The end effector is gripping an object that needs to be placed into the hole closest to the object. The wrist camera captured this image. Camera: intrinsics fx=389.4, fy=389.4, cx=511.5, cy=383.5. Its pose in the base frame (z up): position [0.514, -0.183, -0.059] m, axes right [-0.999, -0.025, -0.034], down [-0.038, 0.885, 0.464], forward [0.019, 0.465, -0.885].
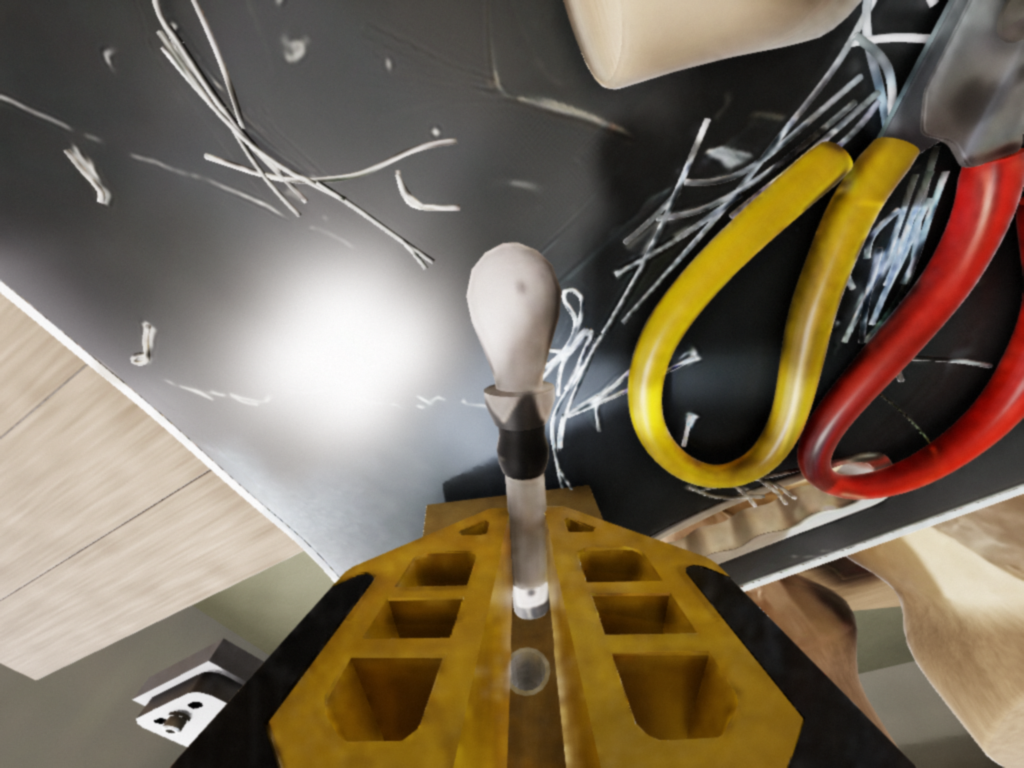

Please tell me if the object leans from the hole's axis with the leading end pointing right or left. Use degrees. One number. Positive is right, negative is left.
-1
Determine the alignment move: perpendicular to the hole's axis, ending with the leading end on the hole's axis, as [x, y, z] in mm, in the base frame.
[2.2, 0.2, 3.0]
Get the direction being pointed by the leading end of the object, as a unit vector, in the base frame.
[-0.08, 0.98, 0.19]
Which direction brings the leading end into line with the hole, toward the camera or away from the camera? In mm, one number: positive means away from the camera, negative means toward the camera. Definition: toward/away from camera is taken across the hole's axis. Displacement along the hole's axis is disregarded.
-3
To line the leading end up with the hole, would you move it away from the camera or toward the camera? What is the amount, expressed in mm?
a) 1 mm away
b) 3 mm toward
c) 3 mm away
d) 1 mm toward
b
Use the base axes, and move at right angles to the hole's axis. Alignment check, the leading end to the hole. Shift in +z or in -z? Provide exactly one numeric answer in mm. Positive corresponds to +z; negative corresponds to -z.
+3
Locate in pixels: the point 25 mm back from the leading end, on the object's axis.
(527, 523)
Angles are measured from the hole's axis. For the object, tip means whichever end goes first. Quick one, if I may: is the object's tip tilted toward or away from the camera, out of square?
Toward
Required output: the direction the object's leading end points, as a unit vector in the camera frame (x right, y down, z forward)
[0.05, 0.96, 0.28]
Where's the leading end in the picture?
(532, 612)
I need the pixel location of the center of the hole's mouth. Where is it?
(526, 670)
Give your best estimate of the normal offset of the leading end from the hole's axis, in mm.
4
